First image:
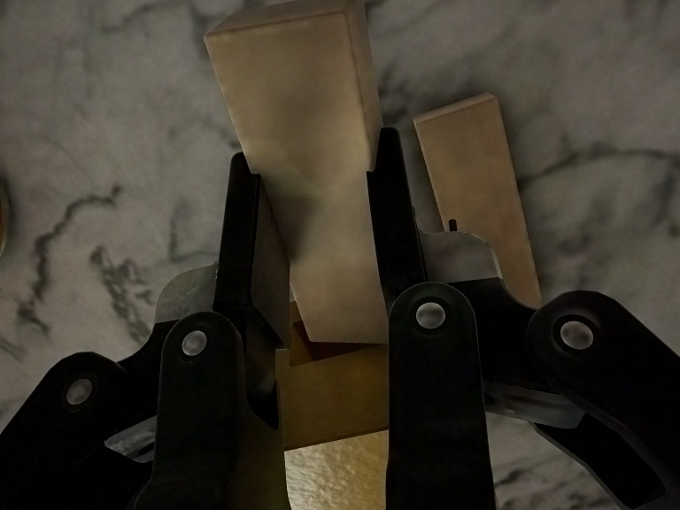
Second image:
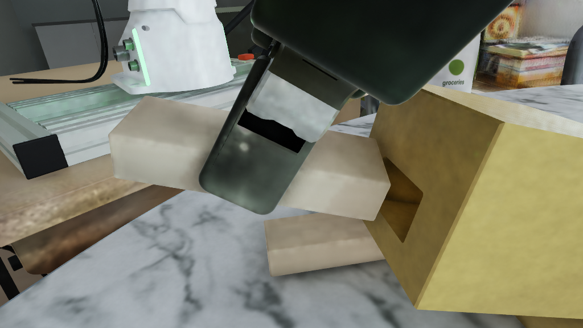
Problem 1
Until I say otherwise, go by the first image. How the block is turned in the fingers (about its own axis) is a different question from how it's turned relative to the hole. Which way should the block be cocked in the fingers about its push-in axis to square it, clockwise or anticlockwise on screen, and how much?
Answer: anticlockwise, 11°

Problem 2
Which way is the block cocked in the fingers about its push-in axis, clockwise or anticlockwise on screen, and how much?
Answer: clockwise, 11°

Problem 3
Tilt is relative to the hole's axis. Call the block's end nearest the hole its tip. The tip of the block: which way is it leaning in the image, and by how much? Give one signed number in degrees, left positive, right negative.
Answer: 8°

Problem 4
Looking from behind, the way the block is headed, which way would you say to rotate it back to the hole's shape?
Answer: Counterclockwise.

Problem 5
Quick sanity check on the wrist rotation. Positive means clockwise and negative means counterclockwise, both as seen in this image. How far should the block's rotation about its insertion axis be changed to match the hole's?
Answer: -13°

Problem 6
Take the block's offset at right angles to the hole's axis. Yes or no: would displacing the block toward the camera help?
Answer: No

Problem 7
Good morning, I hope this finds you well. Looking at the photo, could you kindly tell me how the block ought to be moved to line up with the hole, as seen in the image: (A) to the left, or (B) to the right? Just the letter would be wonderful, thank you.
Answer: A

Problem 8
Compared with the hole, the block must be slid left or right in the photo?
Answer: Left

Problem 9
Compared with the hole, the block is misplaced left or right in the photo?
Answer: Right
